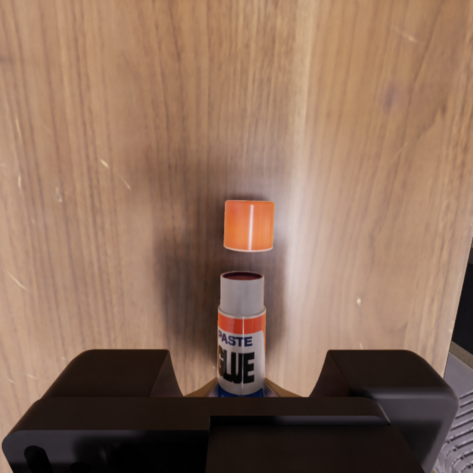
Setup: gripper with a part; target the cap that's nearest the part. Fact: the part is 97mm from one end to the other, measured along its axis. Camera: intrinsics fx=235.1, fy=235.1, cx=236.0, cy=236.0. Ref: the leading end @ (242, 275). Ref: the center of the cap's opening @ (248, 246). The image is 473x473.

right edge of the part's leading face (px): (263, 275)
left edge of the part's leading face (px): (220, 274)
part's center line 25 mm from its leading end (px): (241, 319)
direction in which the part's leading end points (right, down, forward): [0.01, -1.00, -0.06]
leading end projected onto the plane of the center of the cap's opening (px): (243, 247)

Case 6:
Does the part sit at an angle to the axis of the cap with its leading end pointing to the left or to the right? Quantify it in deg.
left, 1.4°

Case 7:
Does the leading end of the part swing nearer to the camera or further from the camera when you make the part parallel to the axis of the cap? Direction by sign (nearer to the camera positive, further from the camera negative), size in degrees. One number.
6.5

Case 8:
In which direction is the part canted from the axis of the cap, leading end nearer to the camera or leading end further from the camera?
further

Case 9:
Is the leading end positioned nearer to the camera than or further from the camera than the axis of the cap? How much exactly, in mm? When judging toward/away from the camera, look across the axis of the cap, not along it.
Can't tell exactly from this view: probably between 10.0 mm nearer and 2.0 mm further. A closer look or another angle would help.

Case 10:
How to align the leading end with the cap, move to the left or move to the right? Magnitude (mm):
right, 2.7 mm

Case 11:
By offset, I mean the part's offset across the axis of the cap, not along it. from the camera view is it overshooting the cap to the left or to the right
to the left
